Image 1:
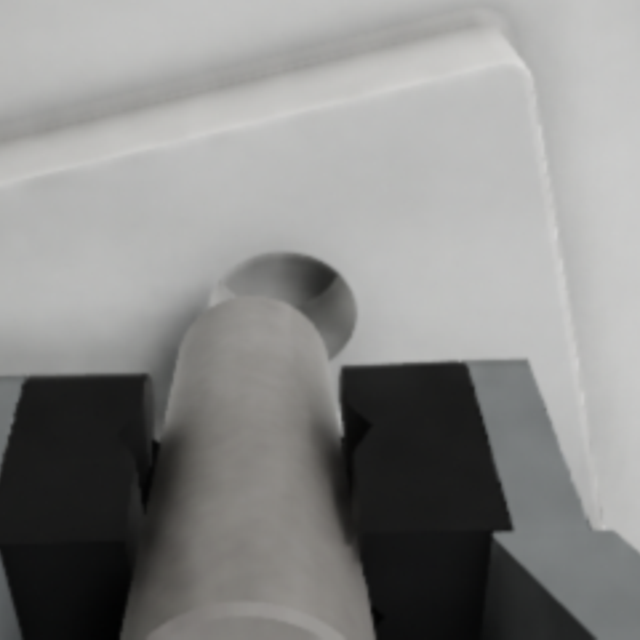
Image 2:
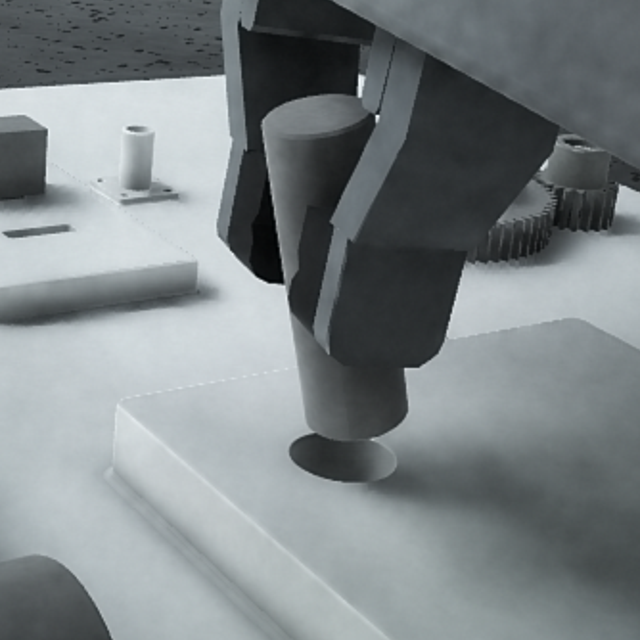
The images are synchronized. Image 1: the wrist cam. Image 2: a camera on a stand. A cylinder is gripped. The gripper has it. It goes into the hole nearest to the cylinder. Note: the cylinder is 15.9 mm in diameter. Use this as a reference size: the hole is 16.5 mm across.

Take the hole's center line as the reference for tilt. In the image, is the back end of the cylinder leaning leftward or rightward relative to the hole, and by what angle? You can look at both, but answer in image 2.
Leftward, 13°
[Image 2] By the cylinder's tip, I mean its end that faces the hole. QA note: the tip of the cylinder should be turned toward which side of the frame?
Left
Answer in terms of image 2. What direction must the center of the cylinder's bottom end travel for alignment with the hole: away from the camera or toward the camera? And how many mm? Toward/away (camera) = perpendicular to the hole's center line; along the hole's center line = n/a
3.1 mm away
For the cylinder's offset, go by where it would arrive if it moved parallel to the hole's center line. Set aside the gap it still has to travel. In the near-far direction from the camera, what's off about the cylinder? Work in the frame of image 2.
It's too near the camera.
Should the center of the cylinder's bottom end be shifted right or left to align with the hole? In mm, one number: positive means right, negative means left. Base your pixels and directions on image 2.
-1.3
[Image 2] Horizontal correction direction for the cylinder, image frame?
left
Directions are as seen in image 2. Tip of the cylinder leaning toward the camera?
No
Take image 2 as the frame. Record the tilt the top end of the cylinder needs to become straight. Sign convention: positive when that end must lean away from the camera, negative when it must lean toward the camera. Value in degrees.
7°
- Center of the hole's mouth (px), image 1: (281, 317)
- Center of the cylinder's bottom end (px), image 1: (252, 366)
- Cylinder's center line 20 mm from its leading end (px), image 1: (251, 464)
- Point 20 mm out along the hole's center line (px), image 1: (289, 442)
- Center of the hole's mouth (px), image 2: (342, 455)
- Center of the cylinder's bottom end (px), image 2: (357, 414)
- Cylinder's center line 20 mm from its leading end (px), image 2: (341, 299)
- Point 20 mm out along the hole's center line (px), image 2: (358, 339)
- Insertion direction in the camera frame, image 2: [-0.09, 0.92, 0.38]
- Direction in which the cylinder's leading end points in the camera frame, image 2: [0.15, 0.88, 0.46]
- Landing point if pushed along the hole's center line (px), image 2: (350, 466)
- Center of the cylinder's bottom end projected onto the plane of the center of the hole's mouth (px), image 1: (252, 316)
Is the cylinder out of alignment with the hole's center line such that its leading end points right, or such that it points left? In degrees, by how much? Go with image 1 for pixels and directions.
0°
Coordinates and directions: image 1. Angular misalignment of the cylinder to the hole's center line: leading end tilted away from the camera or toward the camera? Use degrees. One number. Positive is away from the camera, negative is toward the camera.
+15
